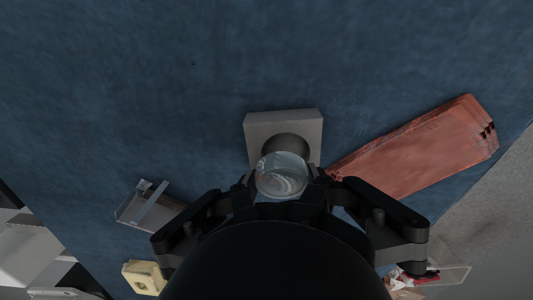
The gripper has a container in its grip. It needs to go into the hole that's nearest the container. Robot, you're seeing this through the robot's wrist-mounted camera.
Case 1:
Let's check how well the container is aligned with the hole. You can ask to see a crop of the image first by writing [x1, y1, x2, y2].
[230, 100, 350, 220]
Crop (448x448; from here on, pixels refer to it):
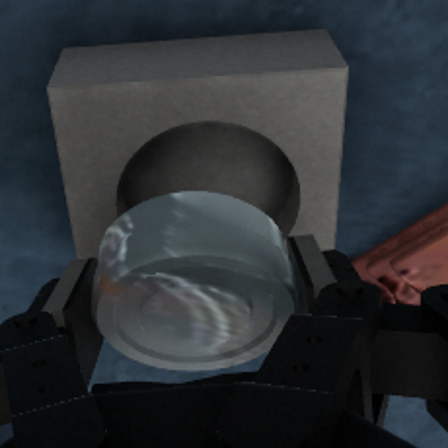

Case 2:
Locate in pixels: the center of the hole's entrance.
x=207, y=204

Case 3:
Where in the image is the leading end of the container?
x=191, y=252

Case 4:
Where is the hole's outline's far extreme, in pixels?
x=210, y=275

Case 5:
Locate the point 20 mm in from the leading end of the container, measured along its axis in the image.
x=194, y=312

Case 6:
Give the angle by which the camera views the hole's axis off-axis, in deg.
33 degrees

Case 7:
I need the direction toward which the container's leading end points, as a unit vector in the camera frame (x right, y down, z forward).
[0.02, -0.69, 0.72]

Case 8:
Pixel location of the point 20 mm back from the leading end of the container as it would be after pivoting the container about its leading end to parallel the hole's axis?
x=192, y=301

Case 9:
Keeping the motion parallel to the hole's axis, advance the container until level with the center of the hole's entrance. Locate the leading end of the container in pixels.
x=189, y=221

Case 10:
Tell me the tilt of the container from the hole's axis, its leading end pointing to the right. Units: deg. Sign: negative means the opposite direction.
-1

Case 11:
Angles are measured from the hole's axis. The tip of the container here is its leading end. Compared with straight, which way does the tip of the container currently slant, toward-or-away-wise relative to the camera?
Toward the camera

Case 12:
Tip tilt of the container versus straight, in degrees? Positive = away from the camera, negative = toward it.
-12°

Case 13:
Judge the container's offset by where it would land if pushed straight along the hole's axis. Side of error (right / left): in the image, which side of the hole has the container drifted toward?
Left

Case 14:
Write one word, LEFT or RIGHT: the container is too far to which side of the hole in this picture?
LEFT

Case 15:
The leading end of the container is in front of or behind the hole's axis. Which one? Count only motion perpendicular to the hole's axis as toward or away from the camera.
Behind

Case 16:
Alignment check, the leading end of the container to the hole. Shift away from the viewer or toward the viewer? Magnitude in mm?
Toward, 6 mm
